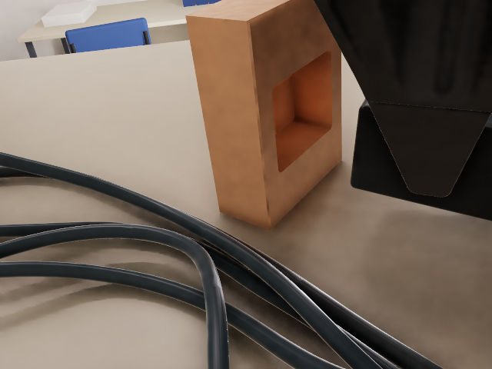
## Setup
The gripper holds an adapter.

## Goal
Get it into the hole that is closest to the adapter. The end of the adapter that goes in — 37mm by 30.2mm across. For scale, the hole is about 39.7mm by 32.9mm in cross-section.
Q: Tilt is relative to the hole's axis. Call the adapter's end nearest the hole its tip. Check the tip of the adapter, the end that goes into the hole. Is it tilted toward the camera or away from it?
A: Toward the camera

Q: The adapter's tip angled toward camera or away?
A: toward
